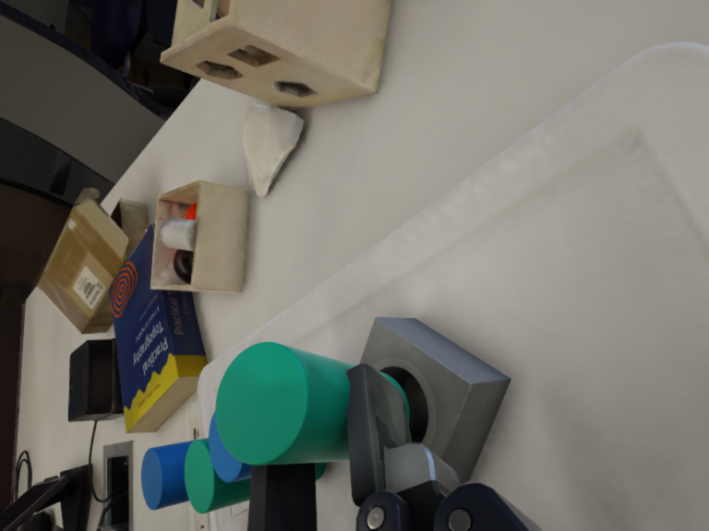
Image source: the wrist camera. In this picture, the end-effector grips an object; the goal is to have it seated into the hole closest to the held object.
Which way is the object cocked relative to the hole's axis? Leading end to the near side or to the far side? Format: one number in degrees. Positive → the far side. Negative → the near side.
18.8
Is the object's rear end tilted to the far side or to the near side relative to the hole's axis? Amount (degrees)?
near side, 18.8°
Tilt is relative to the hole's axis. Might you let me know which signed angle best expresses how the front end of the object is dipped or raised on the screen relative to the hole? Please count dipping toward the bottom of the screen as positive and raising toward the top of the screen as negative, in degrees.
+7.1°
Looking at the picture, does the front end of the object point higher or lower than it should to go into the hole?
lower
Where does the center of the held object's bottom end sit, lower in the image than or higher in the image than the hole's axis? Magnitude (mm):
lower, 0.3 mm
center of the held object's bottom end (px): [371, 414]
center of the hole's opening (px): [394, 409]
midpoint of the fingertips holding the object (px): [331, 401]
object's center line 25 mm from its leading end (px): [332, 409]
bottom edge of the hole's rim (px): [402, 454]
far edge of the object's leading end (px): [335, 418]
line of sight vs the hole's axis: 43.5°
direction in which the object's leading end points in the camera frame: [0.50, 0.31, 0.81]
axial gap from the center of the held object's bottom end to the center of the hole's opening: 11.9 mm
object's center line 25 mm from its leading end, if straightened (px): [313, 423]
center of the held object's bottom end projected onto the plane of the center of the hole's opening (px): [394, 410]
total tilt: 20.1°
